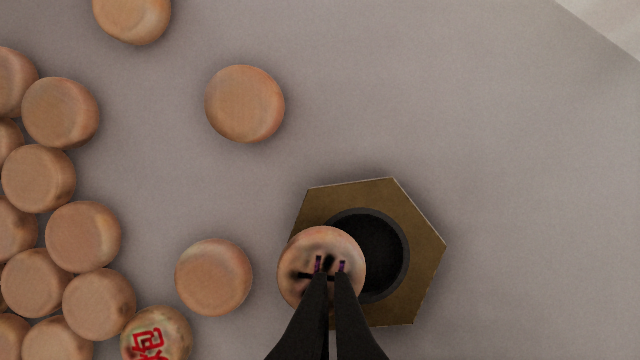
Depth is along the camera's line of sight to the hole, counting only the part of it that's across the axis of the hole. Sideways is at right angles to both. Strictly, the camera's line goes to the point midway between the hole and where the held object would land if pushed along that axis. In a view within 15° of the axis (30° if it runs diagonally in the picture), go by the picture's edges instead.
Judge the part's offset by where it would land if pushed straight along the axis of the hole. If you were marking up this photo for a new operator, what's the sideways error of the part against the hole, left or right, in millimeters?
Left, 9.5 mm
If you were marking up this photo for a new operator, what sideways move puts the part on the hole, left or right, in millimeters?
Right, 9.5 mm
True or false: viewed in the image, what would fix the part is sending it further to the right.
True
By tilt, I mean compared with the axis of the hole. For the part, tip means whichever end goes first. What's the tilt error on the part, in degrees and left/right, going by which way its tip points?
9° left
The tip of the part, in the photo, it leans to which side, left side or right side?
left
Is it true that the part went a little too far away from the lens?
Yes
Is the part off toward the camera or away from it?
away
